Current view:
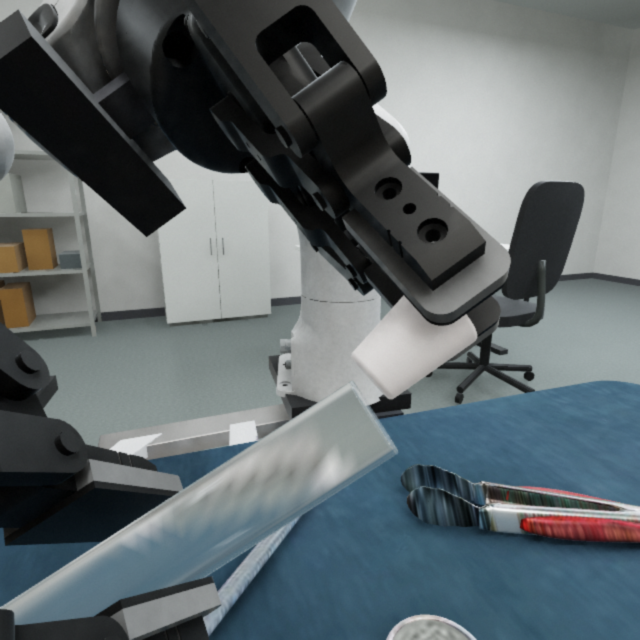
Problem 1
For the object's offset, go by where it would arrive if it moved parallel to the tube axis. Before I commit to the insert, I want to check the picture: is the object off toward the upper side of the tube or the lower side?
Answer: It's off toward the upper side in the picture.
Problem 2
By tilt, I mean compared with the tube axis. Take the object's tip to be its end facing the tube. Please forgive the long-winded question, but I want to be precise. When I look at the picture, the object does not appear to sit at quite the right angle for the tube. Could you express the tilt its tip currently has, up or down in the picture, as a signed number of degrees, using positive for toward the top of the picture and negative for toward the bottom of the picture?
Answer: -8.9°
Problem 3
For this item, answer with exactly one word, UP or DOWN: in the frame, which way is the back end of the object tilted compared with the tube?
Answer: UP
